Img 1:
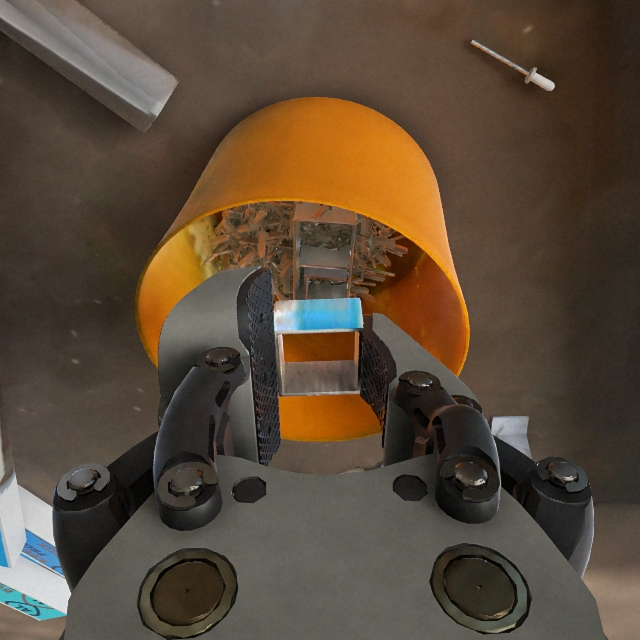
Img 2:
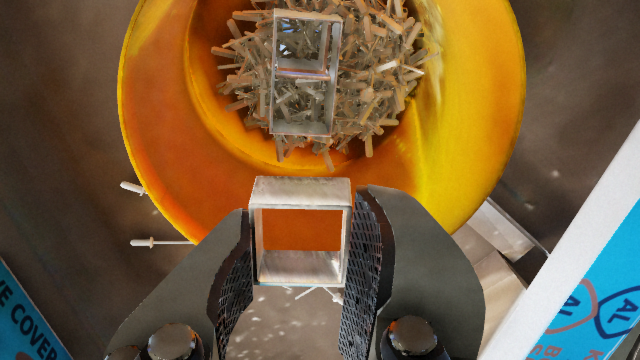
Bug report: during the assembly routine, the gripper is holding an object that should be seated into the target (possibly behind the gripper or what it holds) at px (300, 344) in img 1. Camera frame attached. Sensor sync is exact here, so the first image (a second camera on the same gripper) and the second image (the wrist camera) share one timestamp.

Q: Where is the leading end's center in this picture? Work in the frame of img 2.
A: (302, 217)

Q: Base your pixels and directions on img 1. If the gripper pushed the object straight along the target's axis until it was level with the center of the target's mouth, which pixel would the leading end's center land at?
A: (322, 299)

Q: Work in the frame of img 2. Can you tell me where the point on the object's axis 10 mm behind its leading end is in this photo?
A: (300, 238)

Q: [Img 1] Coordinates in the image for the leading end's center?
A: (318, 333)

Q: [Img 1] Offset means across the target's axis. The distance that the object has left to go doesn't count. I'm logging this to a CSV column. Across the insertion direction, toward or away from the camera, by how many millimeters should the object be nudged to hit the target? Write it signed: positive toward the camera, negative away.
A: -22.5

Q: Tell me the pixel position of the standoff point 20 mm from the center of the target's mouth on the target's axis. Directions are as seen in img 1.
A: (293, 386)

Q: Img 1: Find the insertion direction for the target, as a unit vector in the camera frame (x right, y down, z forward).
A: [0.08, -0.67, 0.74]

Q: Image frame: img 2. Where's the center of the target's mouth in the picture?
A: (328, 124)

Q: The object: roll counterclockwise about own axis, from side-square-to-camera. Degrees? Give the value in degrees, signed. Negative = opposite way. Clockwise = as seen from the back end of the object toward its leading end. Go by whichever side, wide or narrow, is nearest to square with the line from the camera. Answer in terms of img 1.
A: 0

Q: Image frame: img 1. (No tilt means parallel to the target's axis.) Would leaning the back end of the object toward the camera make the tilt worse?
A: Yes

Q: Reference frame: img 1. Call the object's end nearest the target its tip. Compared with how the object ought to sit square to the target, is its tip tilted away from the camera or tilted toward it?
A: Away from the camera

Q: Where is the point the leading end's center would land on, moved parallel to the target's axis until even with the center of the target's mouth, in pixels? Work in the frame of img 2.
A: (299, 189)

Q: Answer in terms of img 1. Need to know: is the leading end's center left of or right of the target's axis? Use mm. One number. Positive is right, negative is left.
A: 5.5

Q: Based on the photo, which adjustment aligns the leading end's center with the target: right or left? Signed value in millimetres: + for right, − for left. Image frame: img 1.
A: -5.5

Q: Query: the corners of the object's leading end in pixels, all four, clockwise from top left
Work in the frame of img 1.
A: (274, 300), (360, 298), (358, 363), (280, 365)

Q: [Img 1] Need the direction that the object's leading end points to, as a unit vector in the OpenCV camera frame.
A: [-0.02, -0.63, 0.78]

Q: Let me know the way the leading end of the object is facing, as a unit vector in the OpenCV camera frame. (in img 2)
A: [0.01, -0.49, 0.87]

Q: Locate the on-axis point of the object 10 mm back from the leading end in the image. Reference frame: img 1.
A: (319, 355)

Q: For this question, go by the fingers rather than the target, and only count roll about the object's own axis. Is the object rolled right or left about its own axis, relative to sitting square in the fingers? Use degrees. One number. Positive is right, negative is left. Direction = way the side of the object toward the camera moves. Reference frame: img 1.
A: -1

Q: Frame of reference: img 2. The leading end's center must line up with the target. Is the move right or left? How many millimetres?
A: Right, 12.6 mm
